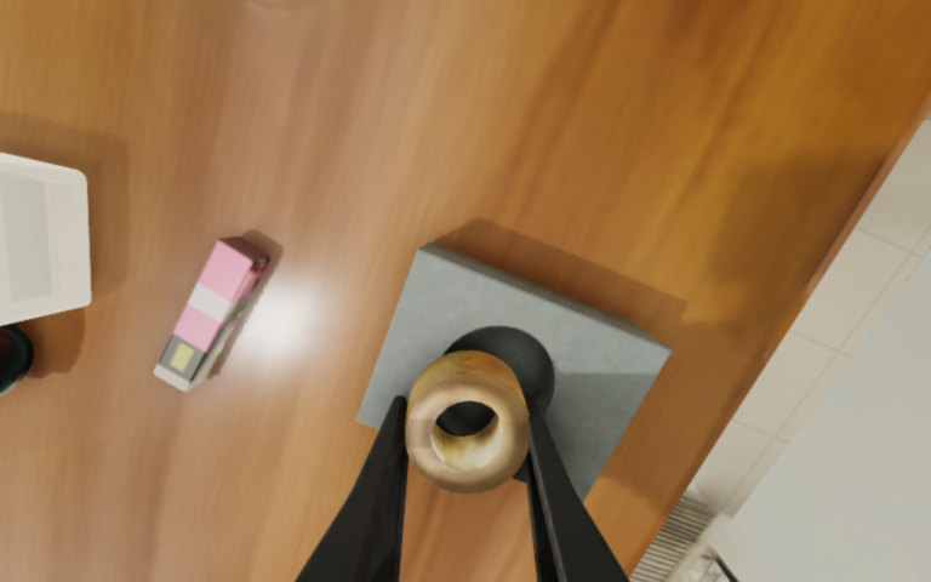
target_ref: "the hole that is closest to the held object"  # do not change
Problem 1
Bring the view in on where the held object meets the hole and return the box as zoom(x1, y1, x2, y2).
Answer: zoom(300, 232, 650, 582)
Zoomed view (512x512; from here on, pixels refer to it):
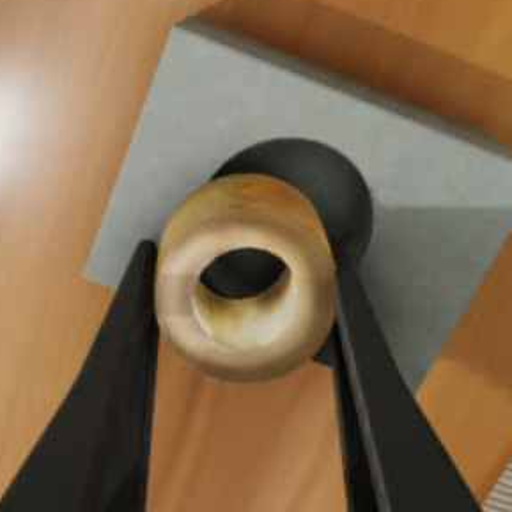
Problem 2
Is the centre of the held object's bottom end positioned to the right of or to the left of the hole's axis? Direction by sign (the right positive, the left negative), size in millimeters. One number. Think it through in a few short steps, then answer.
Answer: Leading end at (240, 255), hole at (281, 227)
Gap along the axis ≈ 0.9 mm
Pushed straight in, it lands at (240, 253)
Its miss has a component of 41.5 px to the left
Scale that way ≈ 3.87 px/mm
Offset = 41.5 / 3.87 = 10.7 mm
So: -10.7
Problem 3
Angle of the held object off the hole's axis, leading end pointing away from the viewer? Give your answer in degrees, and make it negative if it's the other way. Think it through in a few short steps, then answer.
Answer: If it were straight, the held object would be seen about 32° from end-on
It's seen about 33° from end-on
Its back end leans 33 - 32 = 1° away from the viewer, so its leading end points toward the viewer
So: -1
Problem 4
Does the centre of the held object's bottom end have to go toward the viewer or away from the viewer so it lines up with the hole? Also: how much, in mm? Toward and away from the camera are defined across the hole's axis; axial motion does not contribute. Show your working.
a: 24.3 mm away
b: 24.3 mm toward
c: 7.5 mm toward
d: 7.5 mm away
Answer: Leading end at (240, 255), hole at (281, 227)
Gap along the axis ≈ 0.9 mm
Pushed straight in, it lands at (240, 253)
Its miss has a component of 26.4 px away from the viewer
Scale that way ≈ 3.5 px/mm
Offset = 26.4 / 3.5 = 7.5 mm
So: c
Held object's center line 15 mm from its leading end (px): (238, 293)
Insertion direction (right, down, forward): [0.03, -0.22, 0.97]
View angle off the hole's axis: 29 deg
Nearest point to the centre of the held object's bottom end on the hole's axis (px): (281, 229)
